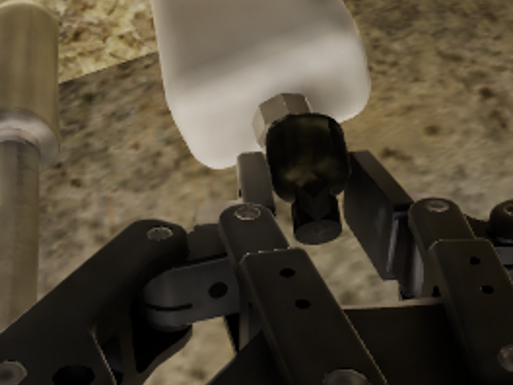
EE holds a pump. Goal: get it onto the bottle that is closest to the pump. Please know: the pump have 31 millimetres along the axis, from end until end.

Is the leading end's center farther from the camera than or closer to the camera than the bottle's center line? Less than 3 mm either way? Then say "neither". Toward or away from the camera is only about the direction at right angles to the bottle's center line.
Closer

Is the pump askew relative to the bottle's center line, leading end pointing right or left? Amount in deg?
9.3° right

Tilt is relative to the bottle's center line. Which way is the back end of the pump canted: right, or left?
It's canted left.
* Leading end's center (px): (304, 139)
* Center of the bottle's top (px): (289, 136)
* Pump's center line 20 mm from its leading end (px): (313, 199)
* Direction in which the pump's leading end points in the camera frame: [-0.05, -0.81, 0.58]
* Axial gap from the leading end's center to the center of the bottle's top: 6.2 mm
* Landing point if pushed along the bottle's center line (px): (298, 124)
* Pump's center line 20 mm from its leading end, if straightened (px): (324, 193)
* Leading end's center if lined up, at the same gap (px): (294, 151)
